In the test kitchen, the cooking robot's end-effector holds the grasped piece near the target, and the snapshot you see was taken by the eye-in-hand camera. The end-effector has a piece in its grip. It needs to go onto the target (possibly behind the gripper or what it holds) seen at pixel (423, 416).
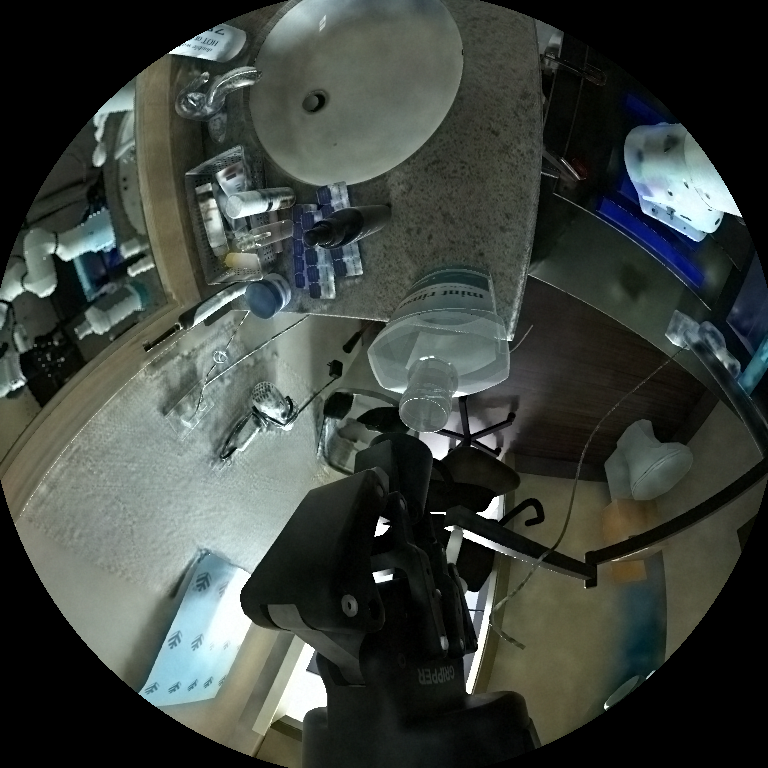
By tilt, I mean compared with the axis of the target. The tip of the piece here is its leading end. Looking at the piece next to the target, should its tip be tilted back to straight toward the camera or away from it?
Its tip should be tilted back toward the camera.

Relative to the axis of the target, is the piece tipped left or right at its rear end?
right

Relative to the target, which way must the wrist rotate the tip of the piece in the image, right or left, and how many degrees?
Right, 2.6 degrees

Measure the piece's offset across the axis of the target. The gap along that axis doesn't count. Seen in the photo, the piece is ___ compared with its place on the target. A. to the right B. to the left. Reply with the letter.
B

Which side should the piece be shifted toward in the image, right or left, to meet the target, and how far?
Right, 7.1 mm

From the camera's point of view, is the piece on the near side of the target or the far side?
The far side.

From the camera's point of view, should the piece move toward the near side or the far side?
Toward the near side.

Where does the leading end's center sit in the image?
(400, 455)

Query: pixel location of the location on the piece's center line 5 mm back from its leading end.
(398, 461)

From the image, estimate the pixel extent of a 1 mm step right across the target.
1.5

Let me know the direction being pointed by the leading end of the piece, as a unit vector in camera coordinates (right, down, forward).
[0.23, -0.56, 0.79]

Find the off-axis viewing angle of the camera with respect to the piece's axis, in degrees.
50.6

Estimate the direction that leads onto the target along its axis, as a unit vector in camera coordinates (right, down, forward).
[0.29, -0.62, 0.73]

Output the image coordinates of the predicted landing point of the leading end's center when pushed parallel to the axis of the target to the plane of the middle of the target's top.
(411, 421)
